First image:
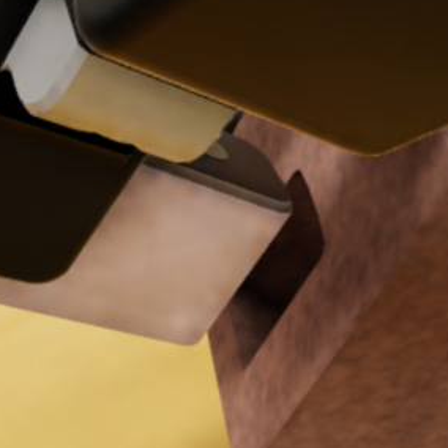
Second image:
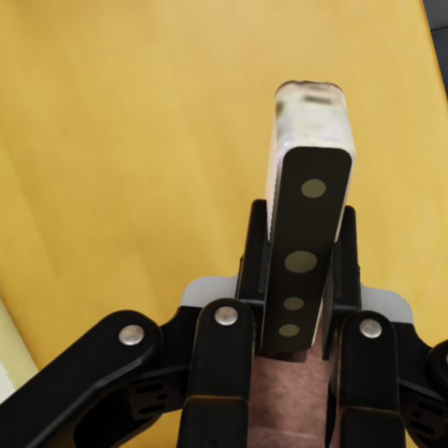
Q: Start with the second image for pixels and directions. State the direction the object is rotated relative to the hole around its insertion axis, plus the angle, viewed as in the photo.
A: counterclockwise, 7°
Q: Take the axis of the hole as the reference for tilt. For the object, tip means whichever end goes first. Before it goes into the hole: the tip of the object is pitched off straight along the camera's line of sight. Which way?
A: Away from the lens
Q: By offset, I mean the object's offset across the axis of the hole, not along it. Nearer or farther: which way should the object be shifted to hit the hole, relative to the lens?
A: Farther
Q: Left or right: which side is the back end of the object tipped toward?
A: Left
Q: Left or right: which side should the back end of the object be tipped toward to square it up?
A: Right
